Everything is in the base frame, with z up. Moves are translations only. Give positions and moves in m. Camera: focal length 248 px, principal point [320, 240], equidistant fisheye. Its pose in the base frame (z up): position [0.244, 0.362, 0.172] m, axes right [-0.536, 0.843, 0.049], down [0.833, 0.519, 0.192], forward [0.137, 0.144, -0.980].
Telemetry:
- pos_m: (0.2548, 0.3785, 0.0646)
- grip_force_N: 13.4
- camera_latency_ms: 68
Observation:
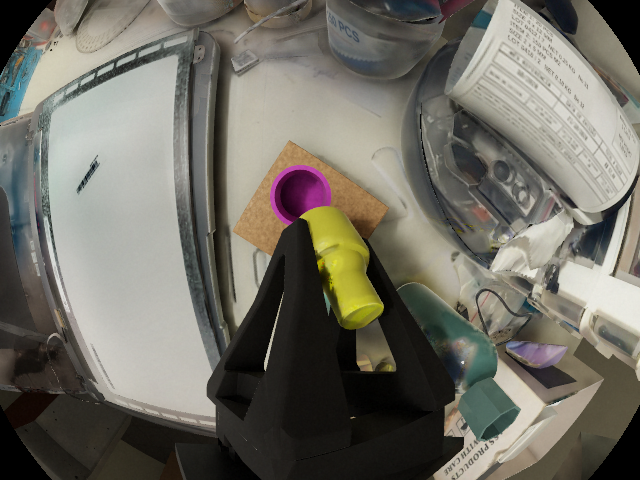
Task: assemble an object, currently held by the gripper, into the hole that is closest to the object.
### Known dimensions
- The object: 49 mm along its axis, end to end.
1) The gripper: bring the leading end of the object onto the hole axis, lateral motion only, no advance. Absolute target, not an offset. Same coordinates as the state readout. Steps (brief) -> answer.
Now at (0.2548, 0.3785, 0.0646)
Move by (-0.0085, -0.0167, 0.0000)
x: 0.2548 - 0.0085 = 0.2463
y: 0.3785 - 0.0167 = 0.3618
z: 0.0646 + 0.0000 = 0.0646
Answer: (0.2463, 0.3618, 0.0646)
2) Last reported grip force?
13.4 N
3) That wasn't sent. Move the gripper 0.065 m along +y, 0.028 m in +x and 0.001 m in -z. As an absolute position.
(0.2828, 0.4435, 0.0636)
